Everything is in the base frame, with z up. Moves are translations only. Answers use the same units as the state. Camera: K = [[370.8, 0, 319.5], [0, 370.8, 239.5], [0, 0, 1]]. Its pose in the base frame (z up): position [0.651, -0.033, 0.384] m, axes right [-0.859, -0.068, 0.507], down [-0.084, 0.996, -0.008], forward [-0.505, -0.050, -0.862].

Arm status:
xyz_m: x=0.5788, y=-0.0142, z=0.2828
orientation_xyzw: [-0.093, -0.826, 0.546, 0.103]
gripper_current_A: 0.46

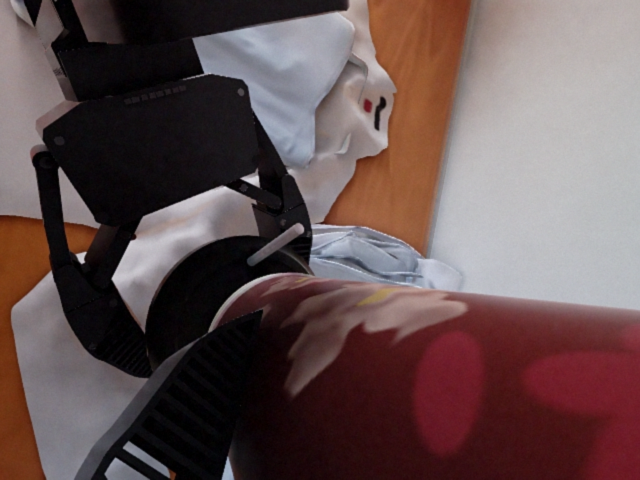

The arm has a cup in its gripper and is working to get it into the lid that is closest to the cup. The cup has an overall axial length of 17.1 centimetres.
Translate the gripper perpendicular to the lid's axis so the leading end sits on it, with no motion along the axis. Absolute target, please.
x=0.5824, y=-0.0167, z=0.2828

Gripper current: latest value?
0.46 A
